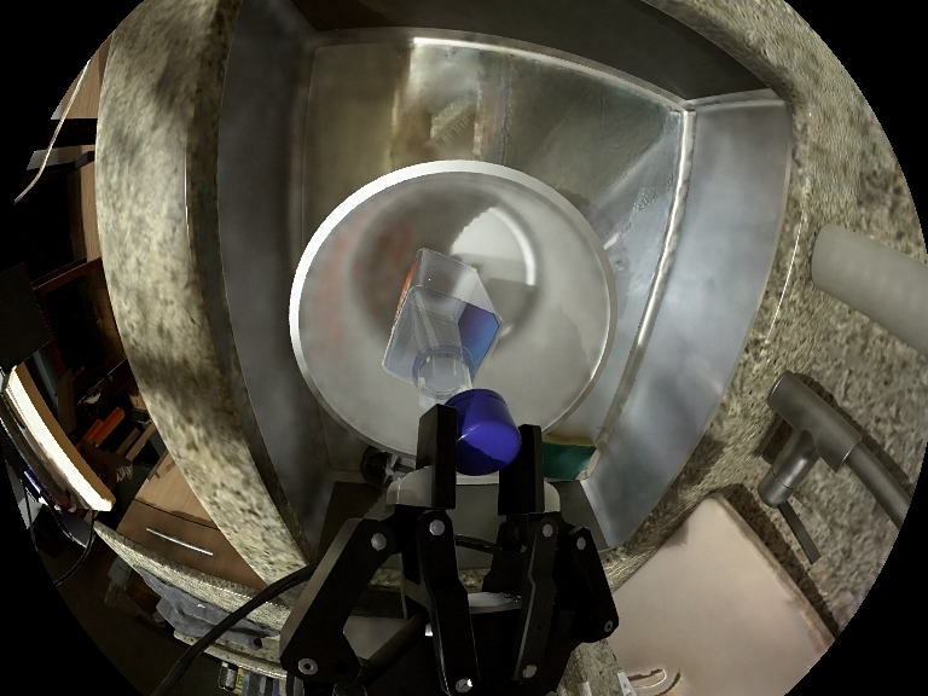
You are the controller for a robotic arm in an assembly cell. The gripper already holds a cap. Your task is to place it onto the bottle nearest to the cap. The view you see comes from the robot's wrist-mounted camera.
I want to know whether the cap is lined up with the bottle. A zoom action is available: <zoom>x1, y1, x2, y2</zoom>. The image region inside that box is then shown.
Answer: <zoom>370, 300, 530, 460</zoom>
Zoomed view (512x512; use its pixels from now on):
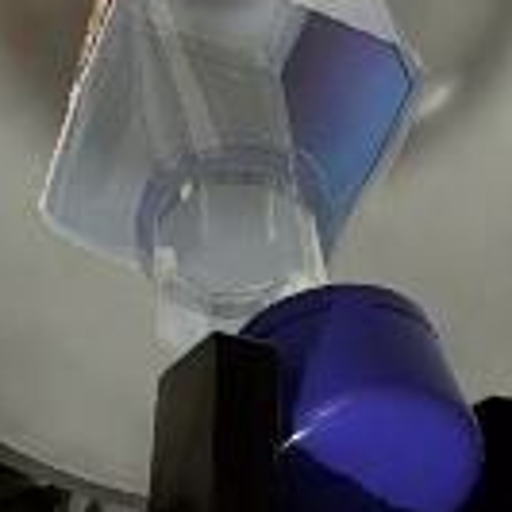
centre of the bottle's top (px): [240, 311]
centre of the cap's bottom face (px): [329, 375]
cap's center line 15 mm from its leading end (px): [355, 454]
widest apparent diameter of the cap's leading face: 231 px
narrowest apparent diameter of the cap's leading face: 165 px
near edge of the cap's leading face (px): [322, 285]
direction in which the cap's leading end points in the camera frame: [-0.20, -0.49, 0.85]
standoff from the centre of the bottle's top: 11.2 mm
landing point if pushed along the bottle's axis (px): [321, 326]
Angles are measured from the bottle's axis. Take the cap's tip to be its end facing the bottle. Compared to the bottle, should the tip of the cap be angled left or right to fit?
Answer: Right.
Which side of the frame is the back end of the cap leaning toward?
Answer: Right
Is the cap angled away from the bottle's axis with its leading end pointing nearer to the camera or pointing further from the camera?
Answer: nearer
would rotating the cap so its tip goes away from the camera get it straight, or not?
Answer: yes
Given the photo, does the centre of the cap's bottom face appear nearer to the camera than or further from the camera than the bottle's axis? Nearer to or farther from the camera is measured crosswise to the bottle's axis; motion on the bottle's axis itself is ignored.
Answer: further
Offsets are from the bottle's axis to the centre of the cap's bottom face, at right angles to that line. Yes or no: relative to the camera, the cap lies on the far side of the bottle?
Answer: Yes
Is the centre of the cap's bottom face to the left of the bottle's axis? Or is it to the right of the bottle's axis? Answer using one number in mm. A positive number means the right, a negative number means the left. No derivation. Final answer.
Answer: +11.3
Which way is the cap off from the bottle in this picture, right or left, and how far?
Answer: Right, 11.3 mm
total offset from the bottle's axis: 12.1 mm
